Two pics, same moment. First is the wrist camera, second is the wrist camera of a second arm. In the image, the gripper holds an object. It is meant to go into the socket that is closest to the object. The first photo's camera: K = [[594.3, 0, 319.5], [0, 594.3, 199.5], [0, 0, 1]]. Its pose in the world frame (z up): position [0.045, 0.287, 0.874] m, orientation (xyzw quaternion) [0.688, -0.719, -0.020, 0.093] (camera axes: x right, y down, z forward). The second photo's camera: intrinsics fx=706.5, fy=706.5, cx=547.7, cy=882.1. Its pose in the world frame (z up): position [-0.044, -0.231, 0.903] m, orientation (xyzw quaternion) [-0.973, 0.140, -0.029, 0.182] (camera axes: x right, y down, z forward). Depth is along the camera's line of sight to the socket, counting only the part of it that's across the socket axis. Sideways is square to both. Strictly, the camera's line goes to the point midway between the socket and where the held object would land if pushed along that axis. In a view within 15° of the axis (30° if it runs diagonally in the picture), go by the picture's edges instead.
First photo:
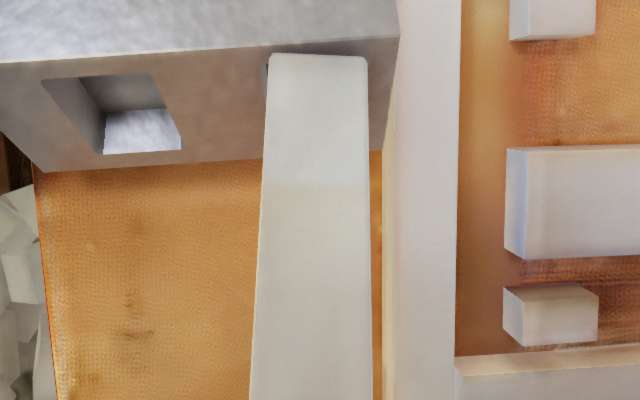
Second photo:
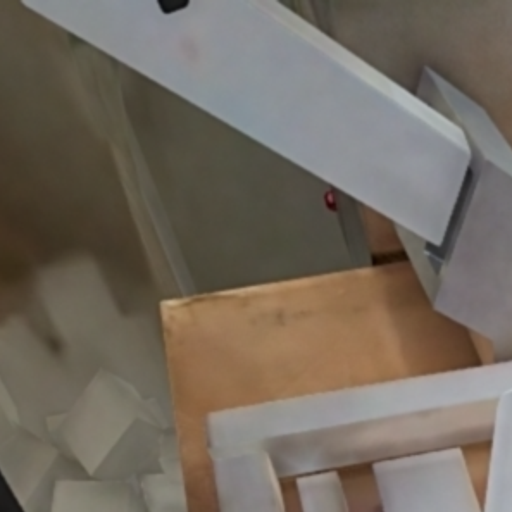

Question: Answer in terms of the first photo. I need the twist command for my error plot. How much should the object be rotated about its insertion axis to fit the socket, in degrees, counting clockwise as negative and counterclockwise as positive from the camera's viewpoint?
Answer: 5°

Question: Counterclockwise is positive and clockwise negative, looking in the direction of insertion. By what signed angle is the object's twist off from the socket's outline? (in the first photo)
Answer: -5°
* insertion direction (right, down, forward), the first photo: [-0.06, -0.91, 0.40]
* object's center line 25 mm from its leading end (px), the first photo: (313, 160)
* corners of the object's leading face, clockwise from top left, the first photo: (269, 49), (367, 54), (352, 127), (272, 123)
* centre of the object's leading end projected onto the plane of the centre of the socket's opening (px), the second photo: (454, 192)
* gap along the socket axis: 2 mm
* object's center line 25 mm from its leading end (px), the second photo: (409, 164)
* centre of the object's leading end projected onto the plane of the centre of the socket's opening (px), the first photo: (315, 88)
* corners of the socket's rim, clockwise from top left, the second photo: (457, 148), (474, 174), (437, 278), (423, 250)

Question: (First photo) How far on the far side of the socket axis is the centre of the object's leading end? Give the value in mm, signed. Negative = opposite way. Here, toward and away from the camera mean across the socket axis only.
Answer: -10

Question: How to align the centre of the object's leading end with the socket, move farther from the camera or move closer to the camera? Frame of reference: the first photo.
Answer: farther
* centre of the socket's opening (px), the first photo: (316, 105)

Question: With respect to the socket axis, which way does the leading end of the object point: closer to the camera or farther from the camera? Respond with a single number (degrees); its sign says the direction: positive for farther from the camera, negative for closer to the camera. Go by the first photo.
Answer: -1

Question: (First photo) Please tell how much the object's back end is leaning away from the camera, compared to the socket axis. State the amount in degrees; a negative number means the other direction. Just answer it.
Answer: +1
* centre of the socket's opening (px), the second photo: (447, 214)
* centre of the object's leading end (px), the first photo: (315, 92)
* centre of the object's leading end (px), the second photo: (452, 191)

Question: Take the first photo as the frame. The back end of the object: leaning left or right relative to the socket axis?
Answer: left

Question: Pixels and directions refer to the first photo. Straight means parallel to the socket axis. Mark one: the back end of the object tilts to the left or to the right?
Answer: left
